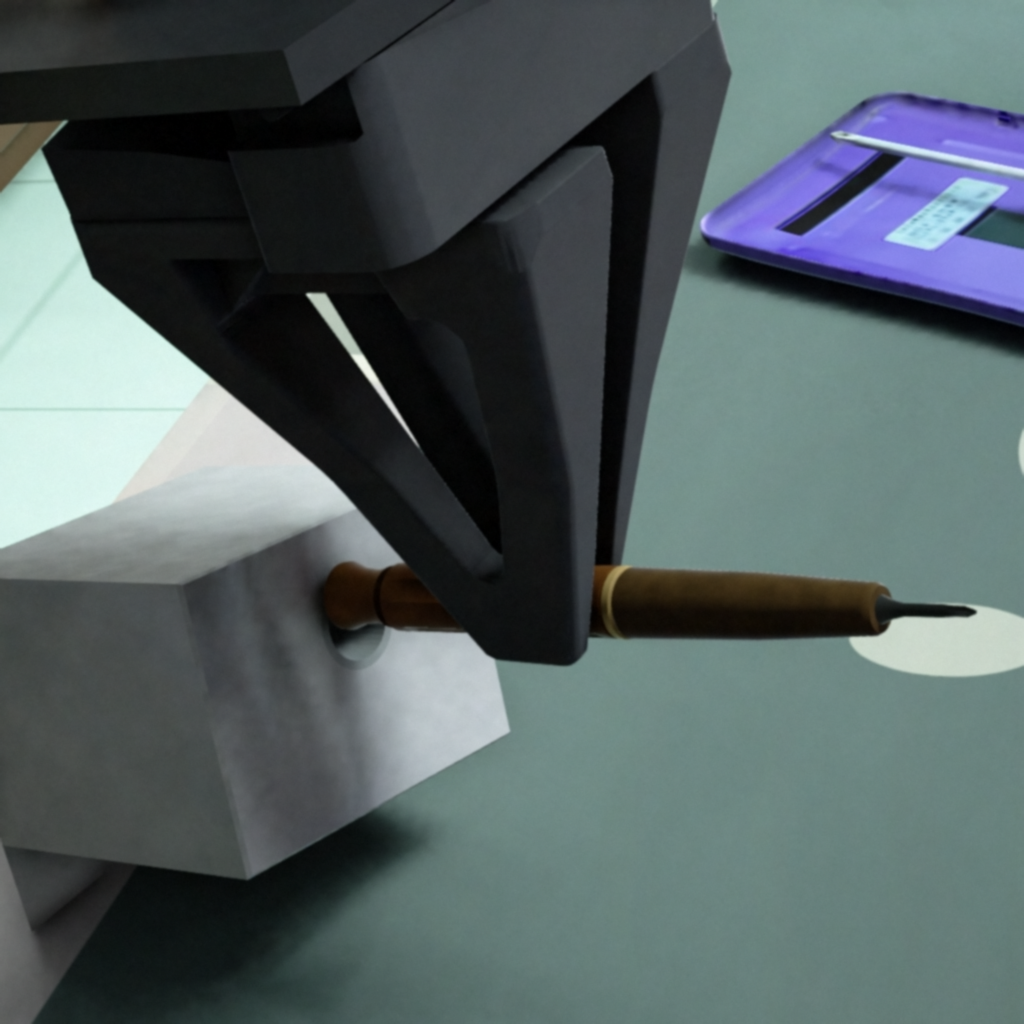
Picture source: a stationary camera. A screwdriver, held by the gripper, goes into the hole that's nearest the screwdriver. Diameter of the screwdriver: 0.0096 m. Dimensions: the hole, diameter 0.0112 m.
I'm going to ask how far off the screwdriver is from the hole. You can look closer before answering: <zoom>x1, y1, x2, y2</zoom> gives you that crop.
<zoom>240, 490, 450, 700</zoom>
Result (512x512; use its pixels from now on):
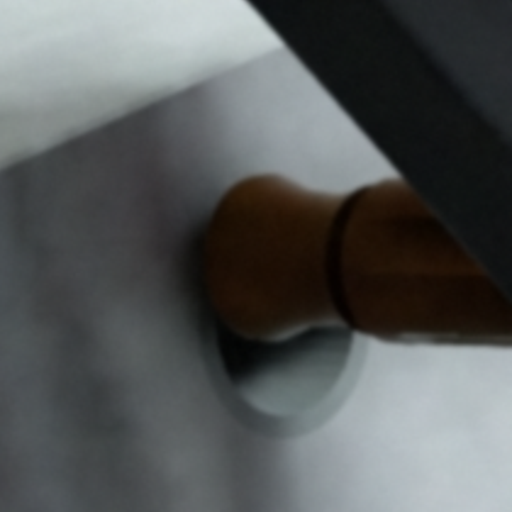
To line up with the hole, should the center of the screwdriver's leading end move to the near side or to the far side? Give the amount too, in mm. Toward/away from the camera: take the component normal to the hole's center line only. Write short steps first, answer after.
Leading end at (252, 256), hole at (286, 318)
Gap along the axis ≈ 1.4 mm
Pushed straight in, it lands at (236, 256)
Its miss has a component of 53.0 px to the near side
Scale that way ≈ 12.5 px/mm
Offset = 53.0 / 12.5 = 4.2 mm
So: 4.2 mm to the far side
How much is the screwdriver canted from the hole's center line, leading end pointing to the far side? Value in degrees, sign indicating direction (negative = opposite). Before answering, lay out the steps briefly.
If it were straight, the screwdriver would be seen about 44° from end-on
It's seen about 49° from end-on
Its back end leans 49 - 44 = 5° to the far side, so its leading end points to the near side
So: -5
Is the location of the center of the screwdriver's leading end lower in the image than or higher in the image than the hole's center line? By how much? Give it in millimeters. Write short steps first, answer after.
Leading end at (252, 256), hole at (286, 318)
Gap along the axis ≈ 1.4 mm
Pushed straight in, it lands at (236, 256)
Its miss has a component of 60.3 px toward the top of the picture
Scale that way ≈ 17.38 px/mm
Offset = 60.3 / 17.38 = 3.5 mm
So: 3.5 mm higher
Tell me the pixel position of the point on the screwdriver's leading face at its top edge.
(255, 172)
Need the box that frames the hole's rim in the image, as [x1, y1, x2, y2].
[216, 222, 354, 415]
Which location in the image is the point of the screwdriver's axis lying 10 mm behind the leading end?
(387, 260)
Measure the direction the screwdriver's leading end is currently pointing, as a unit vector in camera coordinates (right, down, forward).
[-0.80, 0.00, 0.60]
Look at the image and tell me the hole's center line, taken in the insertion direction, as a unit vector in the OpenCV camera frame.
[-0.74, 0.00, 0.68]
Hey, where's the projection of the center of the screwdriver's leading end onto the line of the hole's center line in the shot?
(303, 319)
